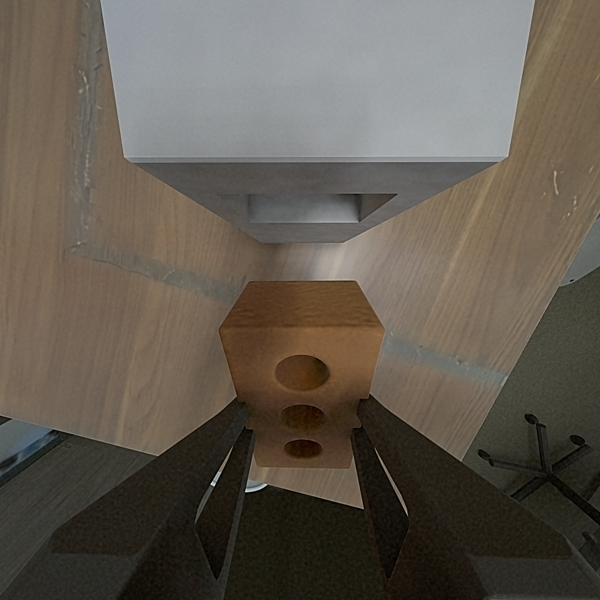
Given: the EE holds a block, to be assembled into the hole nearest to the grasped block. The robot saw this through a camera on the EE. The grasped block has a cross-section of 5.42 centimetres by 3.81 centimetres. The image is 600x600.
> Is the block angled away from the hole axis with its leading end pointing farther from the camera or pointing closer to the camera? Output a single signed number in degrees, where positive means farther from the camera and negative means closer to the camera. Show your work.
Leading end at (301, 298)
50 mm back along its center line: (302, 381)
If it were straight, that would be at (301, 408)
The difference has a component of 21.9 px farther from the camera
At about 1.35 px/mm, that's 21.9 / 1.35 = 16.2 mm
Its back end leans asin(16.2 / 50) = 19° that way, so its leading end points closer to the camera
So: -19

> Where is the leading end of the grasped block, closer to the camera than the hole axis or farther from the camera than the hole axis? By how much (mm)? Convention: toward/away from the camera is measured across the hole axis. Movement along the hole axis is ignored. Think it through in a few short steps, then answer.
Leading end at (301, 298), hole at (305, 211)
Gap along the axis ≈ 34.3 mm
Pushed straight in, it lands at (301, 207)
Its miss has a component of 4.2 px closer to the camera
Scale that way ≈ 0.75 px/mm
Offset = 4.2 / 0.75 = 5.6 mm
So: closer, 5.6 mm

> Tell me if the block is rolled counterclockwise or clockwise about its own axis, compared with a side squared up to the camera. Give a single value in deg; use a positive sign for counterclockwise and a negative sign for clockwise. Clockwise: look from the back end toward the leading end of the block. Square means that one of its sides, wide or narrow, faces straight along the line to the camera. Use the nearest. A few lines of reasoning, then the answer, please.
Across its leading end, its midline runs from (235, 298) to (369, 298)
Square to the camera, that would run from (234, 299) to (368, 297)
So it's rolled about 1° counterclockwise
So: +1

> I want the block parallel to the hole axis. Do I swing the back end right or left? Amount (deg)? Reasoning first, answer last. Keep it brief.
Leading end at (301, 298)
50 mm back along its center line: (302, 381)
If it were straight, that would be at (301, 408)
The difference has a component of 0.6 px right
At about 2.04 px/mm, that's 0.6 / 2.04 = 0.3 mm
Its back end leans asin(0.3 / 50) = 0° that way
So: 0 degrees

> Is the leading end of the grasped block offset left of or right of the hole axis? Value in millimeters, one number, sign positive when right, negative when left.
-1.5

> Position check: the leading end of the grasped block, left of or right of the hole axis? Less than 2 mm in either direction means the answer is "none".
none

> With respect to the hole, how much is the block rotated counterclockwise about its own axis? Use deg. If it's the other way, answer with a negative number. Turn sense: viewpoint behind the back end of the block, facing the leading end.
+2

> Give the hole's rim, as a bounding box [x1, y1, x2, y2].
[215, 193, 399, 222]

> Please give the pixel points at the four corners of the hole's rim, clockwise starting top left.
(215, 193), (399, 193), (359, 222), (249, 222)

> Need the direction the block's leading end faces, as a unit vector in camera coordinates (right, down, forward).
[-0.02, -0.87, -0.49]
